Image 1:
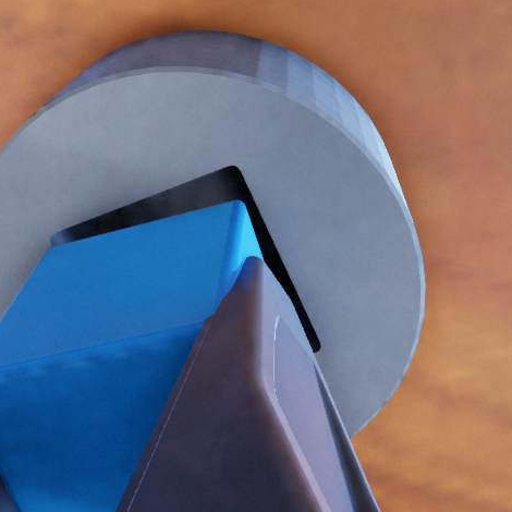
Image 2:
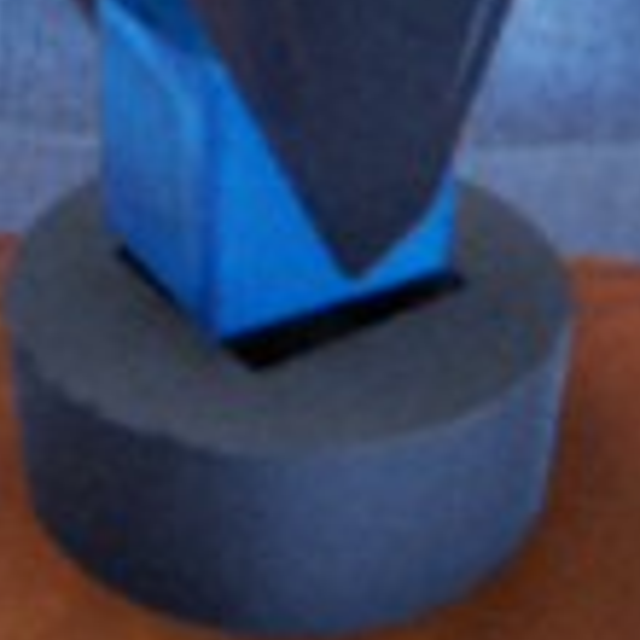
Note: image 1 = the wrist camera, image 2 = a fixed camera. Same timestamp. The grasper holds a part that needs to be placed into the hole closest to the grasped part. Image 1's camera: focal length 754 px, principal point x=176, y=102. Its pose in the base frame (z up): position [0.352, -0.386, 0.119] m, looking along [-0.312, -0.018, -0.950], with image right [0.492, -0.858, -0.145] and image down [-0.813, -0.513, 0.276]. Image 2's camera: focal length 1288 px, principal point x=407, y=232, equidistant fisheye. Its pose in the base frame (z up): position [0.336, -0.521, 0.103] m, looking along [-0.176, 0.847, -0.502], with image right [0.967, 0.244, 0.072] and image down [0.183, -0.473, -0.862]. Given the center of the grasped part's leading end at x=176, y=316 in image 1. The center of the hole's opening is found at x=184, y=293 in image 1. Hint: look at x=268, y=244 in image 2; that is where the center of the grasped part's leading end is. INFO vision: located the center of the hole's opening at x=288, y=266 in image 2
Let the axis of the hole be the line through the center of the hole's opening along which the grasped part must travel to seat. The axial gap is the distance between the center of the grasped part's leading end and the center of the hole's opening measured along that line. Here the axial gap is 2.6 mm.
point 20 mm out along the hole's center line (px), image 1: x=160, y=382
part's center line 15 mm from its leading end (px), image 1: x=157, y=385
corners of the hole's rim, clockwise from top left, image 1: x=46, y=236, x=236, y=162, x=324, y=351, x=138, y=408
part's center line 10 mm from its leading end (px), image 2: x=269, y=165
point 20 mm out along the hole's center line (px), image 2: x=293, y=106
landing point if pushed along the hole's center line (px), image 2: x=267, y=264
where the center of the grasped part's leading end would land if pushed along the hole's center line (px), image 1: x=178, y=306
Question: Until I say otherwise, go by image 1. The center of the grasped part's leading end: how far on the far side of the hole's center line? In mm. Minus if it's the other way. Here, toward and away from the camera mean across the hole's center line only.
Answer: 2.3
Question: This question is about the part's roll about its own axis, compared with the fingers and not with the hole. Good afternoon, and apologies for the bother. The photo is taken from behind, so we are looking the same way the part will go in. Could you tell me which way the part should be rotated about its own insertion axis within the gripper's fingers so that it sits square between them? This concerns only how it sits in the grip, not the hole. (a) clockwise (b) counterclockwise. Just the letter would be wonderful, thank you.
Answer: b
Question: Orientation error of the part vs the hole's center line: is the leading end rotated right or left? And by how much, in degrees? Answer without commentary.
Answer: 0°
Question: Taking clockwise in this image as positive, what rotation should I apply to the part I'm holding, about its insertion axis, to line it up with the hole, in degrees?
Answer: -6°
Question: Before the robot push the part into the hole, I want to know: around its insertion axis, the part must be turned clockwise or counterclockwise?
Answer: Counterclockwise
